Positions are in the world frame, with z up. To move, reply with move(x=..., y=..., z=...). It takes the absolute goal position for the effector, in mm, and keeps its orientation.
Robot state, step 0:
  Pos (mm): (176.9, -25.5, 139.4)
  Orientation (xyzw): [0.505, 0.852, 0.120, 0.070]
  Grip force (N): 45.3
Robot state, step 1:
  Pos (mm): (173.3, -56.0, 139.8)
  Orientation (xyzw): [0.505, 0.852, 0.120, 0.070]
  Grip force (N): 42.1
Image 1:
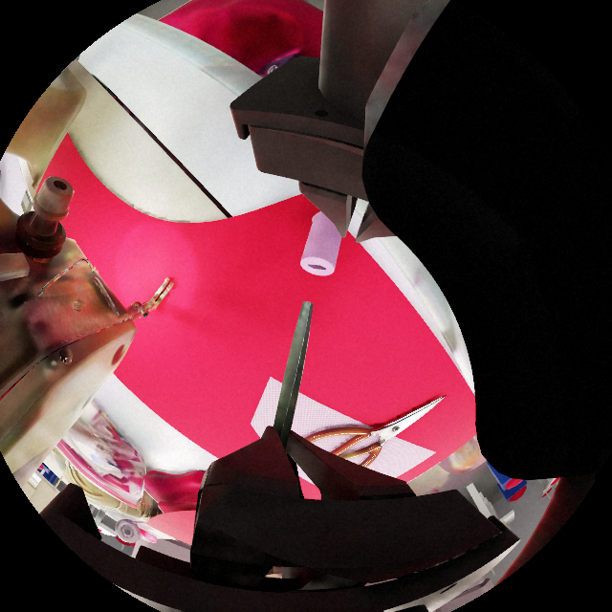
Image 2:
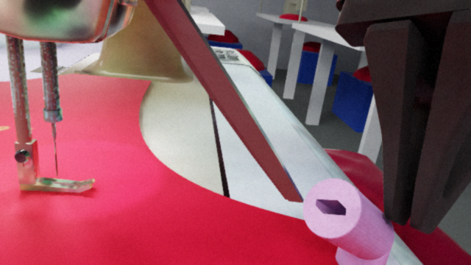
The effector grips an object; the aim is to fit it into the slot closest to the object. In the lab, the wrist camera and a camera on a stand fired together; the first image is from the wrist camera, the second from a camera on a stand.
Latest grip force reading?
42.1 N
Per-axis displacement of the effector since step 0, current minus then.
(-3.6, -30.5, 0.4)
